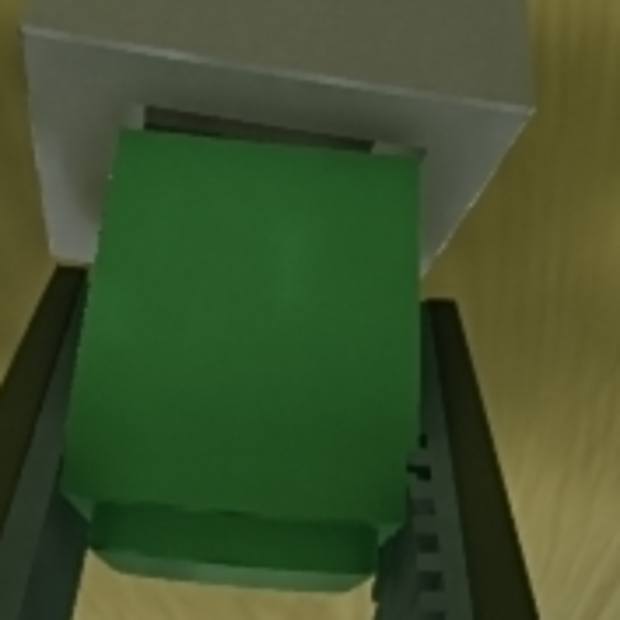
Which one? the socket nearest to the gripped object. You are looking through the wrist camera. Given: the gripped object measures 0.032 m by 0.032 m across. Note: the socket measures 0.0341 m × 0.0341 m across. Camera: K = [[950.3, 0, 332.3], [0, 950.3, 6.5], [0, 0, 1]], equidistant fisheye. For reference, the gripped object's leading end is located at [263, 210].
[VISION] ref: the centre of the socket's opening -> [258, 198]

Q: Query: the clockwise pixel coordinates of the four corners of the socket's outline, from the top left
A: [122, 101], [429, 149], [363, 270], [122, 234]

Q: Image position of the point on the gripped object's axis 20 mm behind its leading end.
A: [248, 369]

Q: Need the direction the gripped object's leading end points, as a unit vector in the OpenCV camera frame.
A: [0.05, -0.77, 0.64]

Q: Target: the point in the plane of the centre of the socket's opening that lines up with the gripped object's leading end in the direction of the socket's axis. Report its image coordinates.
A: [266, 186]

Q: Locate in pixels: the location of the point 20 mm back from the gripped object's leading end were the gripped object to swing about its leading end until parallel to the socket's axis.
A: [246, 369]

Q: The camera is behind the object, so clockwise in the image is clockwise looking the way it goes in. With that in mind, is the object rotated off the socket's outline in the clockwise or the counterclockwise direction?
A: It's rotated off in the counterclockwise direction.

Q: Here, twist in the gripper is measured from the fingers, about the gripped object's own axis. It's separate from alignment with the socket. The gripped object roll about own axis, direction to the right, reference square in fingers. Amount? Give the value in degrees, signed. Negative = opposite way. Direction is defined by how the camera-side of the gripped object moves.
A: 0

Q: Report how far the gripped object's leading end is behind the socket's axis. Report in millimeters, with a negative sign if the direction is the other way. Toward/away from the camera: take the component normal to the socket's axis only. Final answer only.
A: -3.1

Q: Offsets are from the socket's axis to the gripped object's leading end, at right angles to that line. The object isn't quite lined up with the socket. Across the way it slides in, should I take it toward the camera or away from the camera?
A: away

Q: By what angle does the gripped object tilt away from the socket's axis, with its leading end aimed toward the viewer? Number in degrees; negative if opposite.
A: 0
